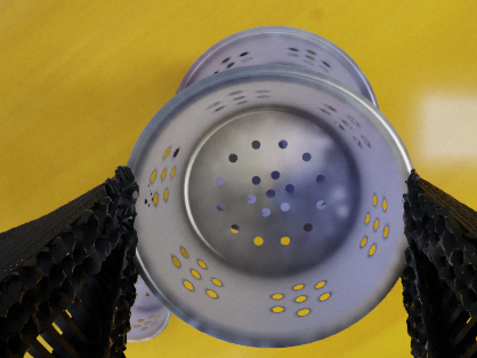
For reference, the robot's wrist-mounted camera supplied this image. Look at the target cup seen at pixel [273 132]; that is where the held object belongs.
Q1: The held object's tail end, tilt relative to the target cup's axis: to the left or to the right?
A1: Right
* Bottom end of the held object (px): [270, 193]
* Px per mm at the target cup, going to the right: 3.0
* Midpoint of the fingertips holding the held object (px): [270, 193]
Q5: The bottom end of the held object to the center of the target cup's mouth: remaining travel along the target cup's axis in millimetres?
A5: Hard to tell when looking along the axis: roughly 1 to 15 mm. A side view would help.
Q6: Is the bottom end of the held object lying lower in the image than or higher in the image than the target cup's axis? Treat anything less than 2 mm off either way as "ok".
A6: Lower
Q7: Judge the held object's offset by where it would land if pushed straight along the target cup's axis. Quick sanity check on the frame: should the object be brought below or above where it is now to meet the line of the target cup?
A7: Above
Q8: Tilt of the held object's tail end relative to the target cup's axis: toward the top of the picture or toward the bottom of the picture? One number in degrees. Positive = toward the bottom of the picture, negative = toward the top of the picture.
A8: -1
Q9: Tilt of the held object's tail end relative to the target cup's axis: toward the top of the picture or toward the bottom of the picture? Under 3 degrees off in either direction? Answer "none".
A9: none
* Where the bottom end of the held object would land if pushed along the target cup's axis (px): [271, 191]
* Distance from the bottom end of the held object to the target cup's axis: 20.5 mm
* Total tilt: 4 degrees
